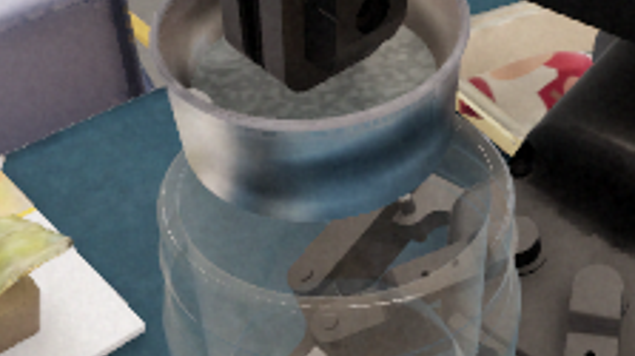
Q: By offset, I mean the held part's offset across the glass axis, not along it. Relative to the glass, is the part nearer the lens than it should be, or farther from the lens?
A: Farther
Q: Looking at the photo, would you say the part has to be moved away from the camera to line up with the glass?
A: No
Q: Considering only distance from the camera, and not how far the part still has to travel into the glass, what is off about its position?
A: It is too far from the camera
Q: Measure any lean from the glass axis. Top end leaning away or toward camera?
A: toward
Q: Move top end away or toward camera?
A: away
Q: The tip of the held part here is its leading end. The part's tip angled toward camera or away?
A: away
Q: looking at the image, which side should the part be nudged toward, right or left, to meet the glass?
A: right
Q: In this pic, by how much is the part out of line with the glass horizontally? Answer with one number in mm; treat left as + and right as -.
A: +2.3 mm
